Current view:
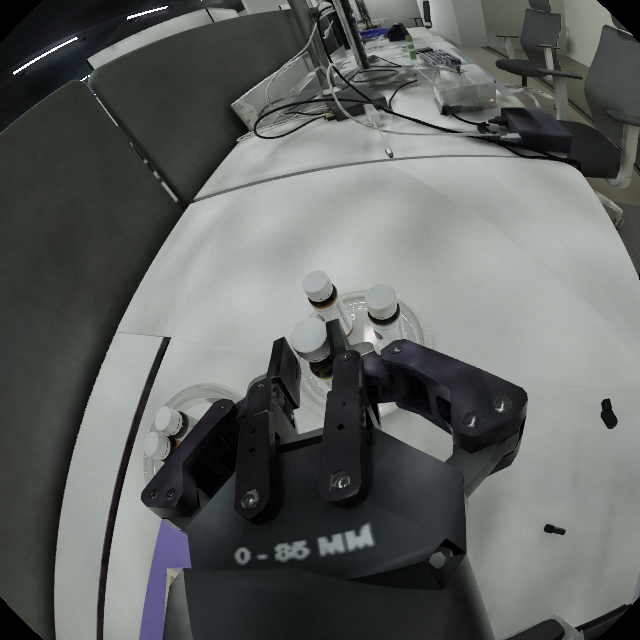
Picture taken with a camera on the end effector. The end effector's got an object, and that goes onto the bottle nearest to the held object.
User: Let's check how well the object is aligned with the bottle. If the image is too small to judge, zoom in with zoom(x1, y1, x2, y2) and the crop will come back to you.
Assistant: zoom(270, 320, 370, 420)
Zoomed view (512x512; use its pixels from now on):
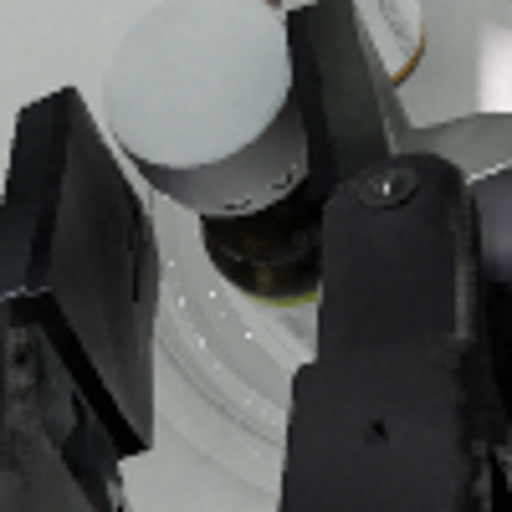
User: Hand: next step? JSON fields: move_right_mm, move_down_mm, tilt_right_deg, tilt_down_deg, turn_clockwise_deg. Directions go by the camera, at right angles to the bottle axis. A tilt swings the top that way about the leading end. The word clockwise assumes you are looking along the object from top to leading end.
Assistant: {"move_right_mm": -6.8, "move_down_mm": -7.2, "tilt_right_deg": -2, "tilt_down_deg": 0, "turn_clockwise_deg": 0}
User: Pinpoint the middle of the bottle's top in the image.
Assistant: (260, 185)
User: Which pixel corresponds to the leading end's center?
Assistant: (235, 131)
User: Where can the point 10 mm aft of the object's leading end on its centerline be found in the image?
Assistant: (206, 90)
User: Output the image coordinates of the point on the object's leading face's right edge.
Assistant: (325, 119)
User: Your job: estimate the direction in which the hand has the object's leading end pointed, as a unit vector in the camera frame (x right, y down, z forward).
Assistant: [0.29, 0.51, 0.81]
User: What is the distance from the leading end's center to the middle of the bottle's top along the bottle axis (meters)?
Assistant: 0.0288 m
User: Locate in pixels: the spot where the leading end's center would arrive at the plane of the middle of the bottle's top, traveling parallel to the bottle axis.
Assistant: (311, 229)
